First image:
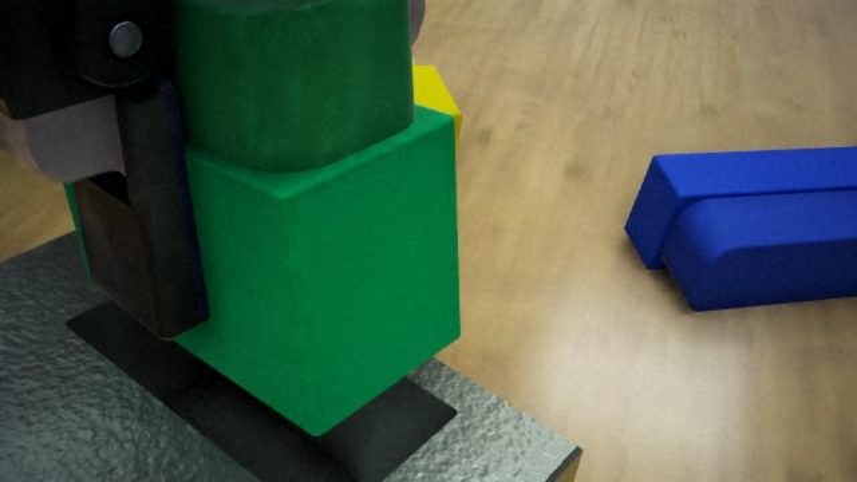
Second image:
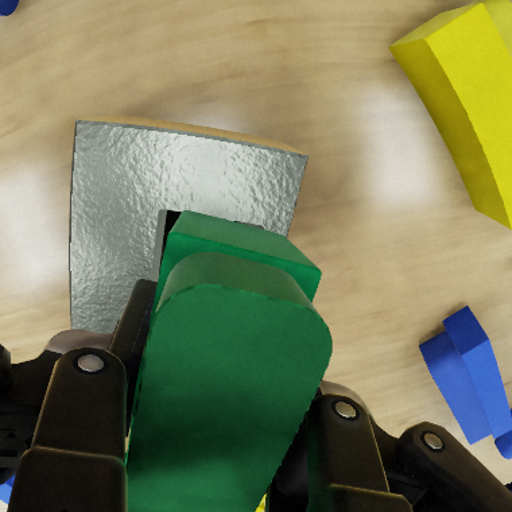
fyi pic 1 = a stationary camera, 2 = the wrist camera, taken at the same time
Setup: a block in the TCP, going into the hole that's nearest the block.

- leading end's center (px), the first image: (264, 307)
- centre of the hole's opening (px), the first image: (256, 366)
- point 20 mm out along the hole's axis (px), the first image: (255, 275)
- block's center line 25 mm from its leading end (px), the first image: (243, 177)
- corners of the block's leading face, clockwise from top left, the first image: (88, 283), (229, 218), (463, 335), (316, 439)
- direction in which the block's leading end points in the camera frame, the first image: [0.04, 0.86, 0.50]
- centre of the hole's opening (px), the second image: (196, 307)
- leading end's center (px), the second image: (208, 318)
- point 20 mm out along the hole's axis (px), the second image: (194, 342)
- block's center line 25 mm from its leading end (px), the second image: (209, 358)
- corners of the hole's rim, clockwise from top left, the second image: (158, 208), (264, 226), (225, 381), (142, 370)
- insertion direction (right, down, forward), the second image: [-0.03, -0.51, 0.86]
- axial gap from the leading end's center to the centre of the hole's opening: 9.6 mm
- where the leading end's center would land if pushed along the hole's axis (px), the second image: (208, 303)
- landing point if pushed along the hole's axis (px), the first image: (264, 349)
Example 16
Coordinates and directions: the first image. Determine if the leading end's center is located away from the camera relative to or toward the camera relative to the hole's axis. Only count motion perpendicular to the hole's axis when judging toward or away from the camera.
away
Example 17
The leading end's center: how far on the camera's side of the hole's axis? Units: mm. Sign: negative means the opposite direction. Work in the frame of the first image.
-4.4
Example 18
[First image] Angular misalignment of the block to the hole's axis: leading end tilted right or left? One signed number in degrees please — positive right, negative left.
+7
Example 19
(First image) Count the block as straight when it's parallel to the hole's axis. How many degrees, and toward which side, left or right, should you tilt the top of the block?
7 degrees, right
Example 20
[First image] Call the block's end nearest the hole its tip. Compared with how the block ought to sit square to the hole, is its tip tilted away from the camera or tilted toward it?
Toward it
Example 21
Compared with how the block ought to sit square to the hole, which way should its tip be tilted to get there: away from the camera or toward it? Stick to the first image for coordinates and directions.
Away from the camera
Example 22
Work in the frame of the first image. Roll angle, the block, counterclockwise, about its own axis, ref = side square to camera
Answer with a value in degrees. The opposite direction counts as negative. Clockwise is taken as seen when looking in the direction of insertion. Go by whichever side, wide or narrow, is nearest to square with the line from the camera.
+33
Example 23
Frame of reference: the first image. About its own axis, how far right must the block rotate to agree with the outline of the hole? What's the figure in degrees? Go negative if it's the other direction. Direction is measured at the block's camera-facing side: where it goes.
+4
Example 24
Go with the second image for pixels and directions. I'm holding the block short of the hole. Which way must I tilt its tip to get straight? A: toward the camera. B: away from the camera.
A
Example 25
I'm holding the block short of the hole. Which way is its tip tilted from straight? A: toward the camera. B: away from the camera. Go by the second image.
B
